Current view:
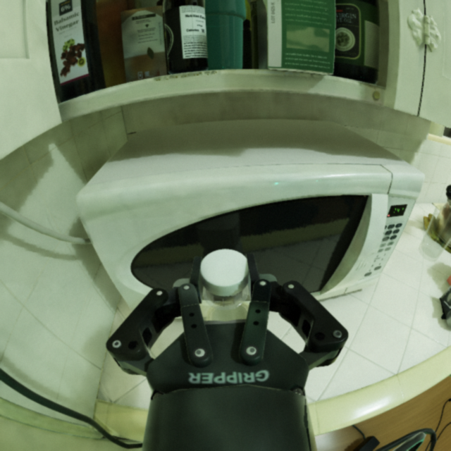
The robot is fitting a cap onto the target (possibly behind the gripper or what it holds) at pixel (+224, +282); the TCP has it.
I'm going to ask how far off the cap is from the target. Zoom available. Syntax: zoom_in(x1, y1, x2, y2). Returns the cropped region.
zoom_in(170, 240, 270, 340)
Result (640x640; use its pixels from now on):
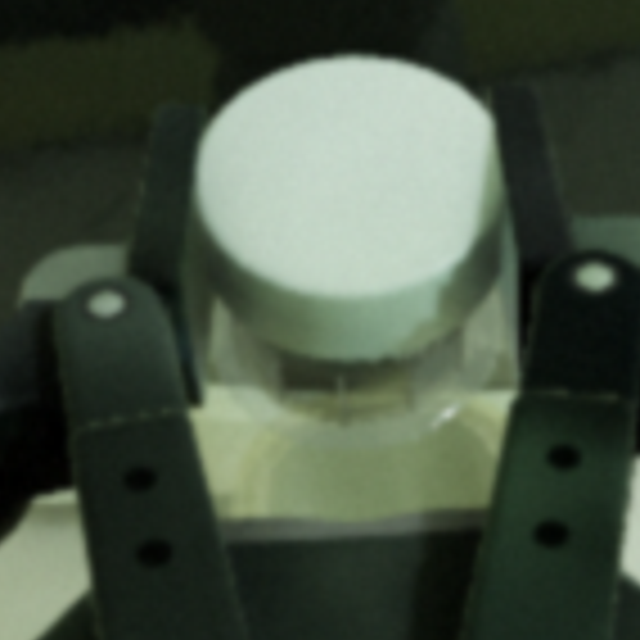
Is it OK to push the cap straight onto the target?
Not yet. Shift the cap 4.8 mm toward the viewer. Then push it straight on.
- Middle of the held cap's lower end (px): (353, 233)
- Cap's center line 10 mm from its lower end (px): (350, 184)
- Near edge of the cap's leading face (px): (363, 361)
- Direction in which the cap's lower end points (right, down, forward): [0.04, 0.79, 0.62]
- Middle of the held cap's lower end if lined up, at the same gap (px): (350, 262)
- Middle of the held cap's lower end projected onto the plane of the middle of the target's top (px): (354, 243)
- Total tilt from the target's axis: 1°
